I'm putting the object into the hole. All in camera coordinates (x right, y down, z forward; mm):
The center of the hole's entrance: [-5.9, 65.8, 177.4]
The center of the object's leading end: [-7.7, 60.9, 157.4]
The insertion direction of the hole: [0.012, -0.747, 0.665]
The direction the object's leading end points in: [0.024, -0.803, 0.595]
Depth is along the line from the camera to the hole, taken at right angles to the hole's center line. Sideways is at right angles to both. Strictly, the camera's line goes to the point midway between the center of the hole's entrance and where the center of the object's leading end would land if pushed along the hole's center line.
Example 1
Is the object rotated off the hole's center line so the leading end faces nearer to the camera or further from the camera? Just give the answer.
Nearer
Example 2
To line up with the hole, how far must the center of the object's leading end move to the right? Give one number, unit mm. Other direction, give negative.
+2.5
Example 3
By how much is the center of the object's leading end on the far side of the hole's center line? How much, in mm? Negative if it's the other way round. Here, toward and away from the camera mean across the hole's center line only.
-18.1
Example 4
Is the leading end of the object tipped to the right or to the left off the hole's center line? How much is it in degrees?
0°
